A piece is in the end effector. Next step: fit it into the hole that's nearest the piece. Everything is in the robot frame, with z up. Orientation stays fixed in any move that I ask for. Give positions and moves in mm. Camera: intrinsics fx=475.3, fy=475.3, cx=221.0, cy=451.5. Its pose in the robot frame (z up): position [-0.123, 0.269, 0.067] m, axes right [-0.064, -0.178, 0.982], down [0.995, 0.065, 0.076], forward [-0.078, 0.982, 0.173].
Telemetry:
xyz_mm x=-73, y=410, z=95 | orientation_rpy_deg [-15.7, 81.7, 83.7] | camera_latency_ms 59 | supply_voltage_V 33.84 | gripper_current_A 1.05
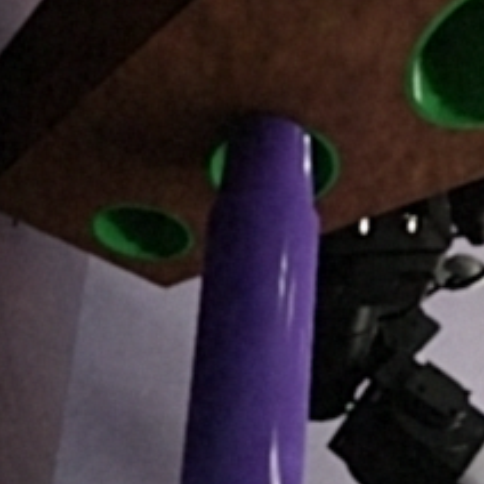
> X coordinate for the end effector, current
-73
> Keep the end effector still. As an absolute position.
x=-73, y=410, z=95
